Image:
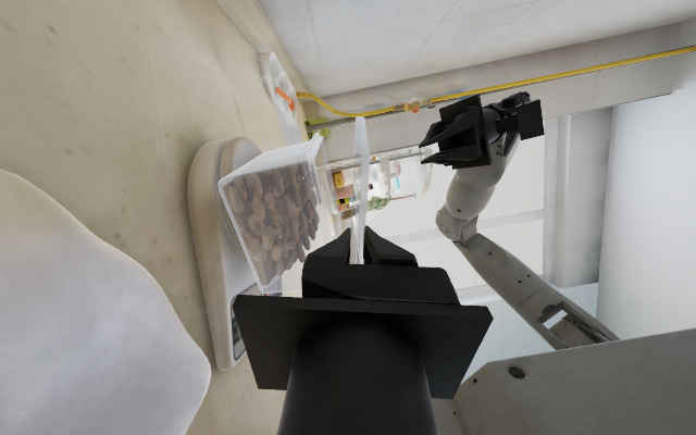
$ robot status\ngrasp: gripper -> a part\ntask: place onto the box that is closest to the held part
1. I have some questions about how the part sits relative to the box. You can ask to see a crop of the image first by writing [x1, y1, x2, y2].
[180, 50, 500, 370]
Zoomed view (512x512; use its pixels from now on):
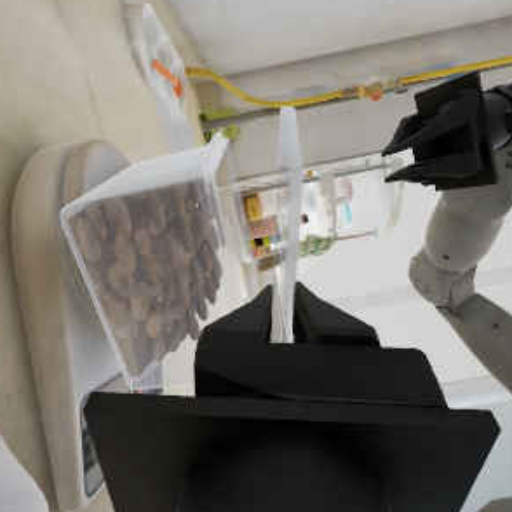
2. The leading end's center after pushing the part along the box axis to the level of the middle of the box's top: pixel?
[239, 235]
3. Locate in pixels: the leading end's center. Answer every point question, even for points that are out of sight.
[275, 229]
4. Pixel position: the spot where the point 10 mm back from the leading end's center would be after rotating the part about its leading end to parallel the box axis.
[291, 226]
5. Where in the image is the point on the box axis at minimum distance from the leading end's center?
[276, 233]
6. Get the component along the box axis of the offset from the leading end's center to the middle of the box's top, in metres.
0.0239 m
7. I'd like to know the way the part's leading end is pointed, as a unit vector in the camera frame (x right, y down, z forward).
[-1.00, -0.04, 0.02]
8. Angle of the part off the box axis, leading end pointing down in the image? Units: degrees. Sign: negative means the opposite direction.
-13
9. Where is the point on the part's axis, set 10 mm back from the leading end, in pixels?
[291, 229]
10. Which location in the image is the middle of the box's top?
[242, 240]
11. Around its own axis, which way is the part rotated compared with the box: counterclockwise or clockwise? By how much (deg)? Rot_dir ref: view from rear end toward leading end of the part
Counterclockwise, 7°
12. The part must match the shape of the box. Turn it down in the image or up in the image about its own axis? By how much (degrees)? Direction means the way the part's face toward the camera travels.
Up, 7°
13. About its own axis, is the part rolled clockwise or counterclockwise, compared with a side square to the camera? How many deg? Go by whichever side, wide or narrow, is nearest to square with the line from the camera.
Counterclockwise, 26°
